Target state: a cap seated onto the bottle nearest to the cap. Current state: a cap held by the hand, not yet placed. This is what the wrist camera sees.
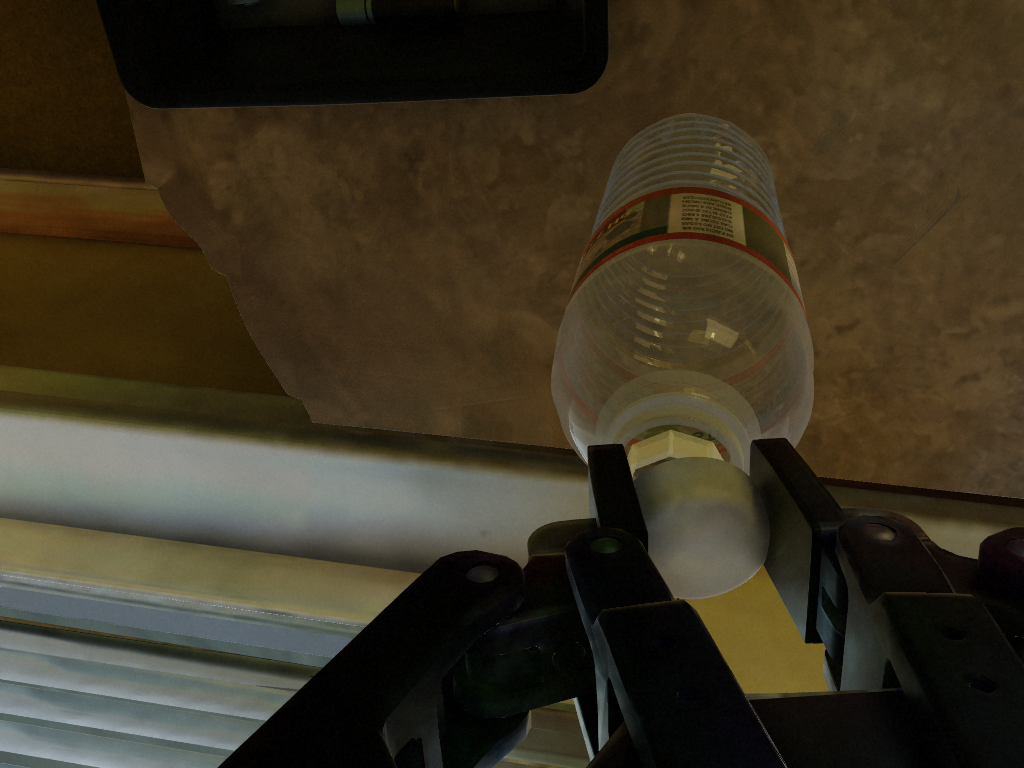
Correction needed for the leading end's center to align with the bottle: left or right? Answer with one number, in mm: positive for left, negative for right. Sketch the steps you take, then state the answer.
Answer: Leading end at (688, 512), bottle at (674, 496)
Gap along the axis ≈ 5.5 mm
Pushed straight on, it lands at (688, 495)
Its miss has a component of 14.6 px right
Scale that way ≈ 5.06 px/mm
Offset = 14.6 / 5.06 = 2.9 mm
Final answer: +2.9
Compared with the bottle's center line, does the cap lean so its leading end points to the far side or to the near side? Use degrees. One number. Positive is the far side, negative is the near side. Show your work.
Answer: Leading end at (688, 512)
10 mm back along its center line: (697, 548)
If it were straight, that would be at (687, 547)
The difference has a component of 1.2 px to the far side
At about 4.08 px/mm, that's 1.2 / 4.08 = 0.3 mm
Its rear end leans asin(0.3 / 10) = 2° that way, so its leading end points to the near side
Final answer: -2
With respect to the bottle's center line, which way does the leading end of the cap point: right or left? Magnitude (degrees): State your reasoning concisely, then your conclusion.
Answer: Leading end at (688, 512)
10 mm back along its center line: (697, 548)
If it were straight, that would be at (687, 547)
The difference has a component of 10.0 px right
At about 5.49 px/mm, that's 10.0 / 5.49 = 1.8 mm
Its rear end leans asin(1.8 / 10) = 10° that way, so its leading end points left
Final answer: left, 10 degrees
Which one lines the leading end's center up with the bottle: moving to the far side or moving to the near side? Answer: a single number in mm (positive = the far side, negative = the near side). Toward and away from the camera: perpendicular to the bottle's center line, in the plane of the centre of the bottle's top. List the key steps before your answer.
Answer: Leading end at (688, 512), bottle at (674, 496)
Gap along the axis ≈ 5.5 mm
Pushed straight on, it lands at (688, 495)
Its miss has a component of 2.4 px to the near side
Scale that way ≈ 3.92 px/mm
Offset = 2.4 / 3.92 = 0.6 mm
Final answer: +0.6
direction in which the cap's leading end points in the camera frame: [0.00, -0.54, 0.84]
